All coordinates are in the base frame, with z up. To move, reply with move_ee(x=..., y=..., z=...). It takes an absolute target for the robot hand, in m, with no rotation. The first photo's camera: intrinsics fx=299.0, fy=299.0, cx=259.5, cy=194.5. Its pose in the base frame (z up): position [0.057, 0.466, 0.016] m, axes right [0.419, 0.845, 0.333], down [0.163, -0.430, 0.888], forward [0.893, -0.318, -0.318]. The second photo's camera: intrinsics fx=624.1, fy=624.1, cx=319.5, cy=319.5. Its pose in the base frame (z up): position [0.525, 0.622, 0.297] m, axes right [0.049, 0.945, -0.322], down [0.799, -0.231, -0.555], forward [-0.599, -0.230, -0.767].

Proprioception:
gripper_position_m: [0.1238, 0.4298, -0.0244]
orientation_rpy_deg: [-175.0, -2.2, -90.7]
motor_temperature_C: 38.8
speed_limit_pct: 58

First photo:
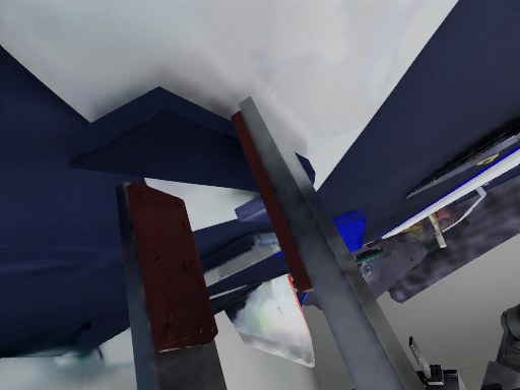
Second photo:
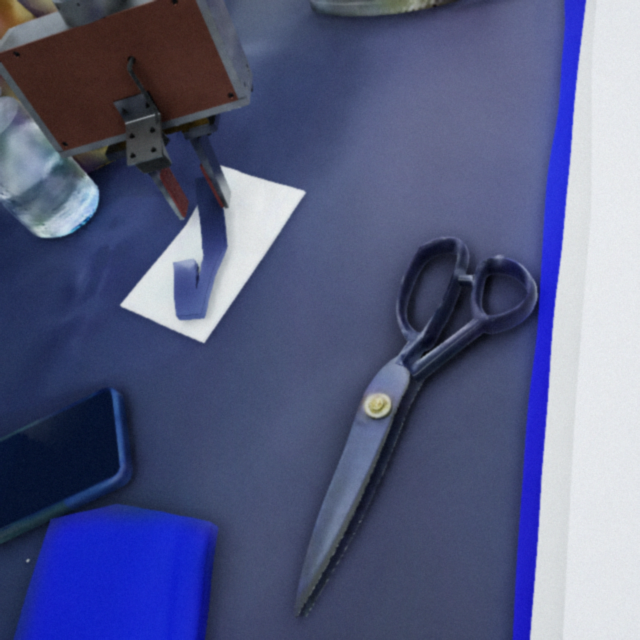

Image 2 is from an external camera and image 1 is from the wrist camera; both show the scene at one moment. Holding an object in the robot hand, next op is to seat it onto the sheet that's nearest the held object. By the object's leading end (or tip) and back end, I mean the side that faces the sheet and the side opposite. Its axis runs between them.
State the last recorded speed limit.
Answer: 58%
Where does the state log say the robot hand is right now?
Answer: [0.1238, 0.4298, -0.0244]
